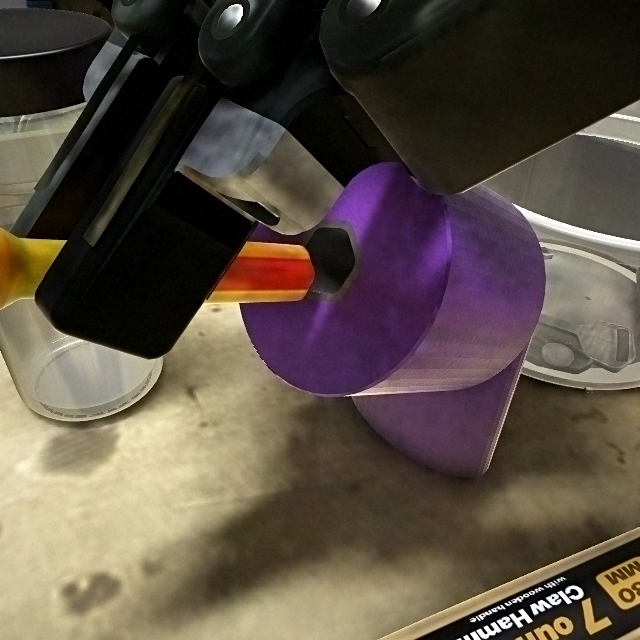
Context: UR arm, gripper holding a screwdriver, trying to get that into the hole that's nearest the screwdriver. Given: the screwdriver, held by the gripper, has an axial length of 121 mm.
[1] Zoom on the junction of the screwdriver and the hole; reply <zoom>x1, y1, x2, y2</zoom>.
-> <zoom>220, 180, 390, 350</zoom>
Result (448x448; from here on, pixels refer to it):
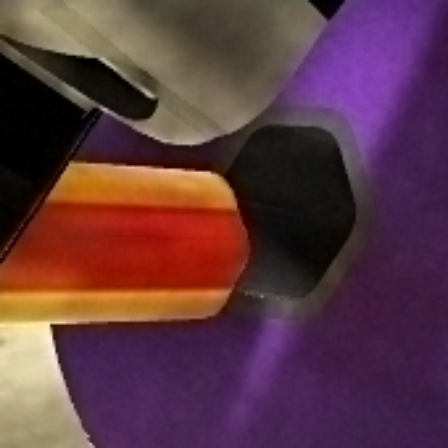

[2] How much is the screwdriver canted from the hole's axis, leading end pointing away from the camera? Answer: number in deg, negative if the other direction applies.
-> -1

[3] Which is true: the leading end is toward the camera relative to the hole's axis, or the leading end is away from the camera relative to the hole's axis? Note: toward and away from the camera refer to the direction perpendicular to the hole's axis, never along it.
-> away

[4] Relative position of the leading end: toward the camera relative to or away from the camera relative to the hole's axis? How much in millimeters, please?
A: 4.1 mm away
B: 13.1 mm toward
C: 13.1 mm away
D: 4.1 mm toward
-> A

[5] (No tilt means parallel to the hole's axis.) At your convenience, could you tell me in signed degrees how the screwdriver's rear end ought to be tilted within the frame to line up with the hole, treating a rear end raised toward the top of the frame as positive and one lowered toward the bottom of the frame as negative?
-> +7°

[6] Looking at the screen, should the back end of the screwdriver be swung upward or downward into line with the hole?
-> upward

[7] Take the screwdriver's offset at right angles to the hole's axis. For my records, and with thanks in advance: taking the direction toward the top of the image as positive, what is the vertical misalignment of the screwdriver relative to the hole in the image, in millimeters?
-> -3.6 mm

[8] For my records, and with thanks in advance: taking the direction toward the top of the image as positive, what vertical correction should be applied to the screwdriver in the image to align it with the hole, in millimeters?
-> +3.6 mm
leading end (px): (201,243)
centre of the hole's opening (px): (280,211)
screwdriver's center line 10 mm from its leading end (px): (102,242)
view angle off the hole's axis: 41°
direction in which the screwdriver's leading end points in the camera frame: [0.68, -0.05, 0.73]
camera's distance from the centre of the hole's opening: 11.7 cm
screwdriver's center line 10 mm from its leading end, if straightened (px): (107,225)
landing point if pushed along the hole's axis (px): (231,249)
